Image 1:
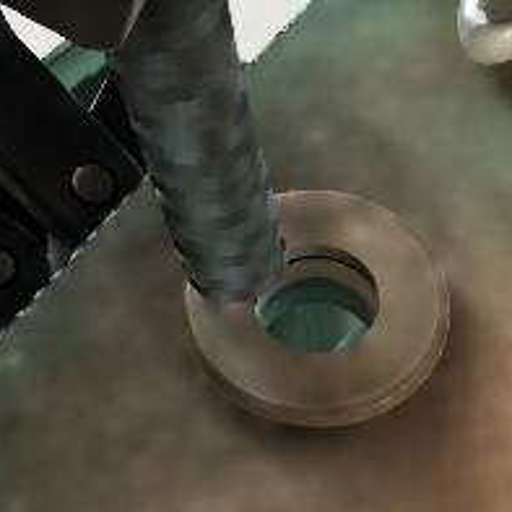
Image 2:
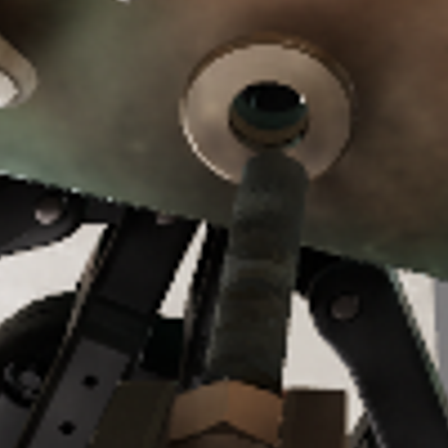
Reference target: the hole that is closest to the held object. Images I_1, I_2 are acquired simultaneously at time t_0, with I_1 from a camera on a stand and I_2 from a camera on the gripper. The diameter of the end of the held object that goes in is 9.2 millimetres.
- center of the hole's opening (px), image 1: (316, 299)
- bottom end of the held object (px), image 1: (237, 265)
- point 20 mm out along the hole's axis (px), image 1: (316, 164)
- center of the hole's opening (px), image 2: (268, 117)
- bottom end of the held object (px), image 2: (275, 173)
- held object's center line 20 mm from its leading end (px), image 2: (257, 287)
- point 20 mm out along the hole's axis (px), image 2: (256, 204)
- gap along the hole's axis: 3 mm
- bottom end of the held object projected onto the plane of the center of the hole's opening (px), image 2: (276, 161)
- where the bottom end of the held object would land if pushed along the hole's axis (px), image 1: (239, 283)

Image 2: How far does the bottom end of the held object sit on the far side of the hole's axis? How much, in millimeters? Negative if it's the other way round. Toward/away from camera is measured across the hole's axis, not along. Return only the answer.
7

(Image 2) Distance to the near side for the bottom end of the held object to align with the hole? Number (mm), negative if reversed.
7

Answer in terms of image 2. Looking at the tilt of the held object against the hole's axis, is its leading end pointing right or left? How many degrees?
1° right

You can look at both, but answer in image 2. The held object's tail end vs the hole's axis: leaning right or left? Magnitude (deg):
1° left

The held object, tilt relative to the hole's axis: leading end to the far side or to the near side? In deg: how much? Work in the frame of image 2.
10° to the near side

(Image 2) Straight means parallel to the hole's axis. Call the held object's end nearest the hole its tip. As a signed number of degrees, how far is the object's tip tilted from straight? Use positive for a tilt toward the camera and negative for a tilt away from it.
+10°

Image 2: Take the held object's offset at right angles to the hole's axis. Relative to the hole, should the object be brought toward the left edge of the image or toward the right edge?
It should be brought toward the left edge.

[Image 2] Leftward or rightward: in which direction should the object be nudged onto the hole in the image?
Leftward

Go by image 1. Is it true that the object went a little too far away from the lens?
Yes

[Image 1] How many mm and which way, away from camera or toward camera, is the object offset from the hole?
2 mm away from the camera.
